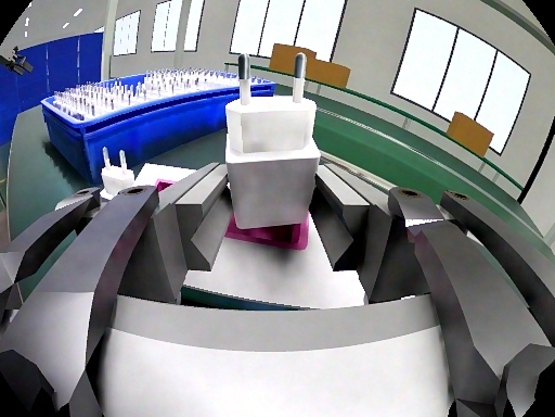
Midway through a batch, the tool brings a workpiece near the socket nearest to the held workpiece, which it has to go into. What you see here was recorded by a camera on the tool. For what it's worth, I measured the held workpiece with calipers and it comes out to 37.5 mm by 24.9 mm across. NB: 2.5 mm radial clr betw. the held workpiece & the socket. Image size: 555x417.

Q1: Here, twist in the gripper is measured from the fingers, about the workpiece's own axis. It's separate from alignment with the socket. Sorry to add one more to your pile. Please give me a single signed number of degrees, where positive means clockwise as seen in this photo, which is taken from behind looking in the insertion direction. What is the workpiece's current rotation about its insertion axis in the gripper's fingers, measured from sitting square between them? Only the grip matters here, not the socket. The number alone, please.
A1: -8
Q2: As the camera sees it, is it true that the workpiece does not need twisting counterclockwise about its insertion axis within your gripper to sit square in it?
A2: Yes
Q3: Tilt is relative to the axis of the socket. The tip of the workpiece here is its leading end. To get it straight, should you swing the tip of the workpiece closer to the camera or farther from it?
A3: farther
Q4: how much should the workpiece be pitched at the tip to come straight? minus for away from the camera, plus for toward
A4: -8°
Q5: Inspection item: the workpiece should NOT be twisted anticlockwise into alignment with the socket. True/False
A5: True
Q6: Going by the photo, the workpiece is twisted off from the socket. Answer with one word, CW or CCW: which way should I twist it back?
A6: CW
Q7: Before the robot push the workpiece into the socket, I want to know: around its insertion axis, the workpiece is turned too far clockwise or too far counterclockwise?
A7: Too far counterclockwise
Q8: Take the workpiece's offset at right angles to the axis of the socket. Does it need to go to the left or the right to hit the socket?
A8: left
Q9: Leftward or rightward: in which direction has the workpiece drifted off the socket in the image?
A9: Rightward
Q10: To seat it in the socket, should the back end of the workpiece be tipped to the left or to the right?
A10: right
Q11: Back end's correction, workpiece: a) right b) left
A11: a
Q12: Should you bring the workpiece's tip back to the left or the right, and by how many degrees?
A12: The left, 5°
